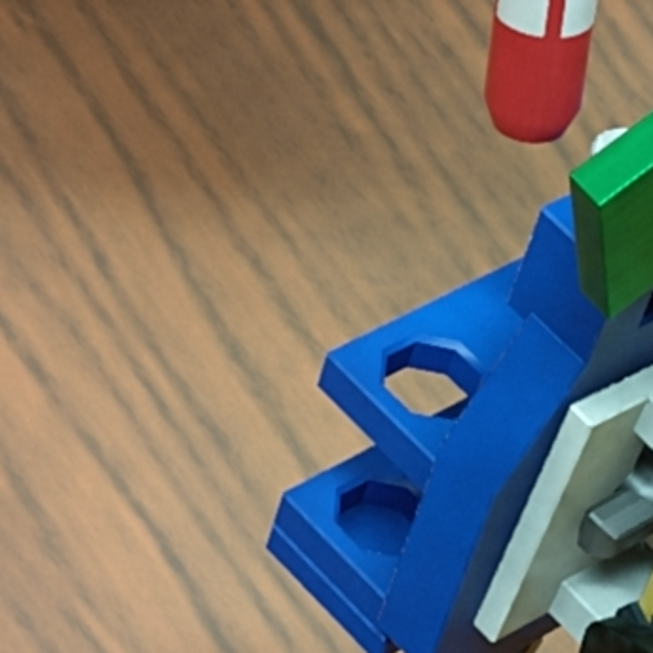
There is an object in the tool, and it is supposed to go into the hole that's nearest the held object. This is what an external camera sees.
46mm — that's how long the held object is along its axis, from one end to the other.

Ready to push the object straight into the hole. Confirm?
Not yet. Swing the object's rear end 11 degrees right and 8 degrees to the near side, pivoting on its leading end. Then push it straight in.
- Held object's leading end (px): (528, 126)
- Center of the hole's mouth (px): (434, 376)
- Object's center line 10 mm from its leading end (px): (541, 30)
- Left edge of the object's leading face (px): (487, 117)
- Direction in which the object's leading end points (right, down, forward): [-0.14, 0.80, 0.59]
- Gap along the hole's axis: 34 mm
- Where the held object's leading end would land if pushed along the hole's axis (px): (435, 377)
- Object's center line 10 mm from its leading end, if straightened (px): (558, 45)
